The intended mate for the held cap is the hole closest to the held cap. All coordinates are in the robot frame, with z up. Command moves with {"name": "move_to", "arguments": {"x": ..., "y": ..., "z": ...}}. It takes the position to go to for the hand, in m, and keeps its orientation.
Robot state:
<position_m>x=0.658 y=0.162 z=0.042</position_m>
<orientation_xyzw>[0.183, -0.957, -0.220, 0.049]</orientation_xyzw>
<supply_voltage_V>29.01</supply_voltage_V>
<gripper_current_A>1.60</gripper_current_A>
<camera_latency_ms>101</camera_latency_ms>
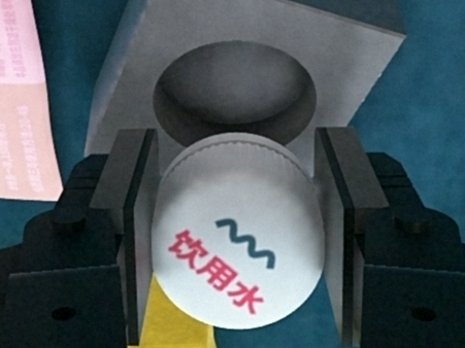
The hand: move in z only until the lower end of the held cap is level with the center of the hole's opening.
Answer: {"name": "move_to", "arguments": {"x": 0.658, "y": 0.162, "z": 0.024}}

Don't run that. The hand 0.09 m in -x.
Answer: {"name": "move_to", "arguments": {"x": 0.568, "y": 0.162, "z": 0.042}}
